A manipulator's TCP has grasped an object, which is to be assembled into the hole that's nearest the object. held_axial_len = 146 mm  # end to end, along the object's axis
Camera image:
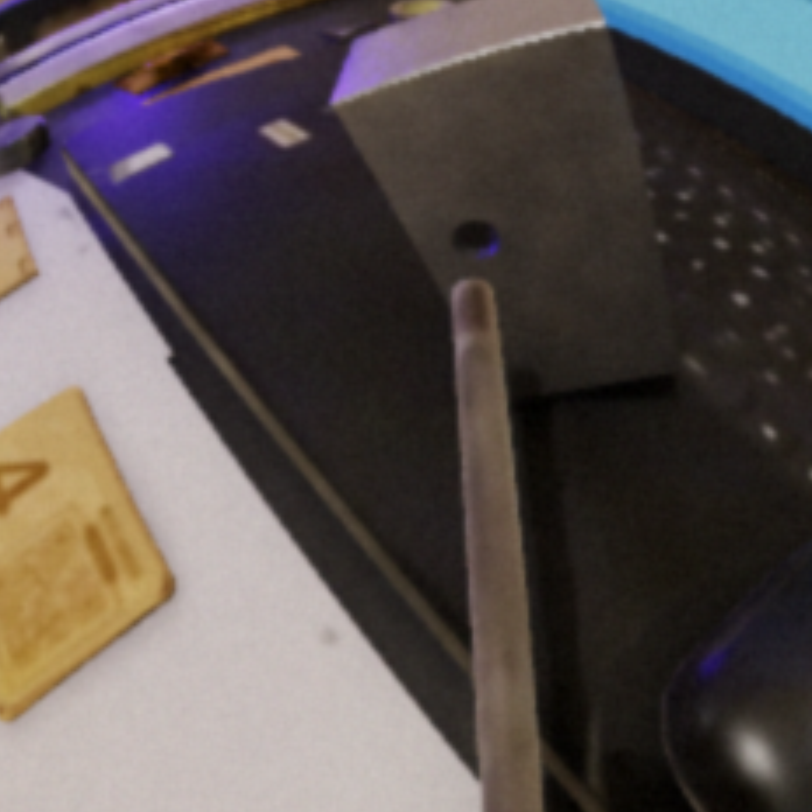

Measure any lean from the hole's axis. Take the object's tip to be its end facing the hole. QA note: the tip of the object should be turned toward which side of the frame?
Right
